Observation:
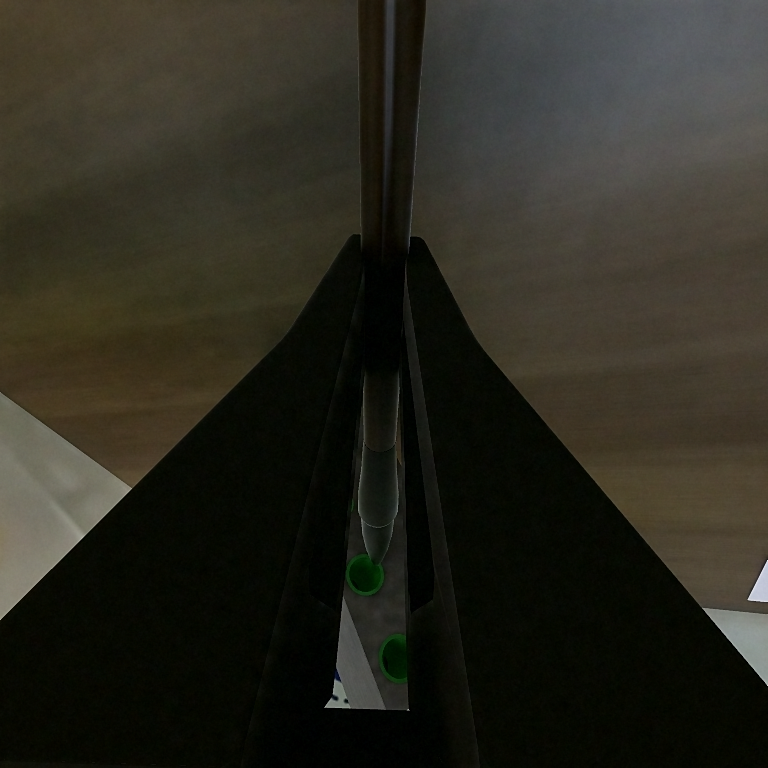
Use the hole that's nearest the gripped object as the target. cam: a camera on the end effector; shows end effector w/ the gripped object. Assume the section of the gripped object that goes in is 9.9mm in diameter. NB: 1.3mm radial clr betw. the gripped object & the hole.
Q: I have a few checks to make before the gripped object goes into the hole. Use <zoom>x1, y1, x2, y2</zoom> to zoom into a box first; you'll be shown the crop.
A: <zoom>310, 490, 420, 600</zoom>
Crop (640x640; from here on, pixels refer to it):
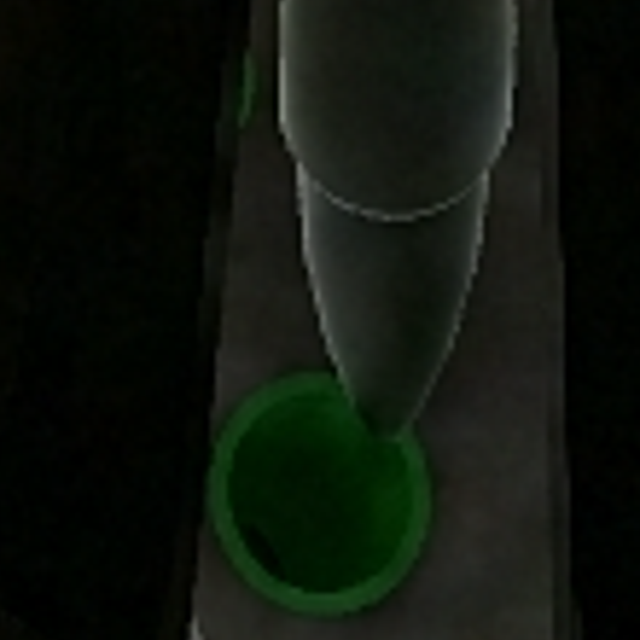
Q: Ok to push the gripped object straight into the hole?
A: No. Tilt the gripped object's rear end 16 degrees right and 8 degrees down in the image, pivoting on its leading end. Then push it straight in.
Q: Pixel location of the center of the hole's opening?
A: x=321, y=490
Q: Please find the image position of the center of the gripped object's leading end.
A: x=386, y=432
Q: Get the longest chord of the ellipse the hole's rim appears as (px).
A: 203 px
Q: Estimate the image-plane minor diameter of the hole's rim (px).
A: 181 px
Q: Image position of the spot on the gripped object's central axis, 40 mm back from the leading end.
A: x=395, y=102
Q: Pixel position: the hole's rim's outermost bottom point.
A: x=318, y=593
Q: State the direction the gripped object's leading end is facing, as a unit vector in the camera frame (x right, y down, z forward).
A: [-0.02, 0.70, 0.71]
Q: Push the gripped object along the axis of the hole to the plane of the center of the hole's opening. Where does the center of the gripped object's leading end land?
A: x=315, y=496
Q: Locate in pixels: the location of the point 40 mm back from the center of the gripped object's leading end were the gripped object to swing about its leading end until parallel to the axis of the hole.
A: x=622, y=219
